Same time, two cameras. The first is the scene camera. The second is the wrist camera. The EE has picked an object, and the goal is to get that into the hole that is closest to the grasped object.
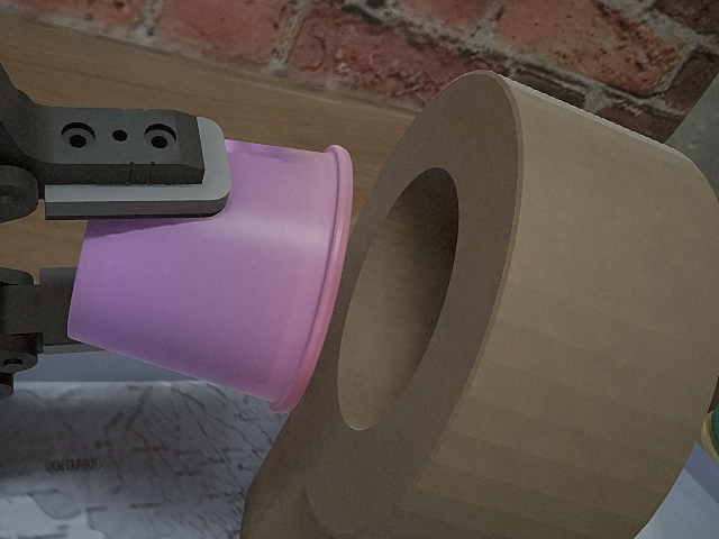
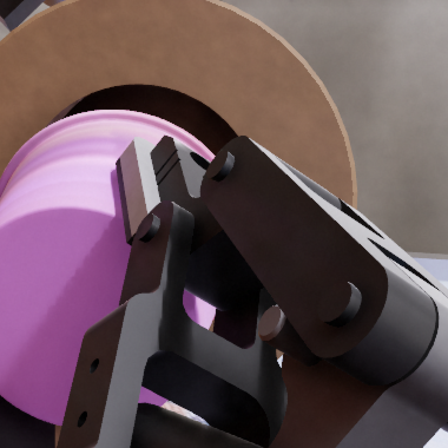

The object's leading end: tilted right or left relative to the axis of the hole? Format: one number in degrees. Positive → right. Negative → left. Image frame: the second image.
1
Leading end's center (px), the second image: (116, 235)
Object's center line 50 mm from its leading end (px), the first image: (109, 234)
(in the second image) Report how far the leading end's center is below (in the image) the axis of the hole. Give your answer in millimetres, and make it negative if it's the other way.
4
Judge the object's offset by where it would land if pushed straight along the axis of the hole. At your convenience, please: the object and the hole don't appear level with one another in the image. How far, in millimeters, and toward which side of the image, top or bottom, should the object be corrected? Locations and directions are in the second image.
Toward the top, 4 mm
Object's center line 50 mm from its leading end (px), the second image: (79, 315)
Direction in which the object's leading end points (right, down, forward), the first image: [0.95, 0.22, 0.23]
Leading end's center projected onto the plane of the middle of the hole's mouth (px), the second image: (125, 219)
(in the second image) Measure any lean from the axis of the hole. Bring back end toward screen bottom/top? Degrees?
Toward screen top, 6°
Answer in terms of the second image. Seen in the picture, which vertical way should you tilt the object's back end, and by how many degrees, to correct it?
Up, 6°
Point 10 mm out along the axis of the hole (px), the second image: (132, 214)
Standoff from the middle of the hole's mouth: 20 mm
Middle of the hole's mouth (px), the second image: (136, 207)
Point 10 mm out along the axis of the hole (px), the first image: (356, 284)
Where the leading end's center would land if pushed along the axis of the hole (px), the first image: (384, 303)
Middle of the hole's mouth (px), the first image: (392, 296)
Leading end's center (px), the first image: (312, 280)
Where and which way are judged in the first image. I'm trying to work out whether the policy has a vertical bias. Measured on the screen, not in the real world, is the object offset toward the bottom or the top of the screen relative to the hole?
Bottom
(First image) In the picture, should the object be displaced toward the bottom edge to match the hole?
No
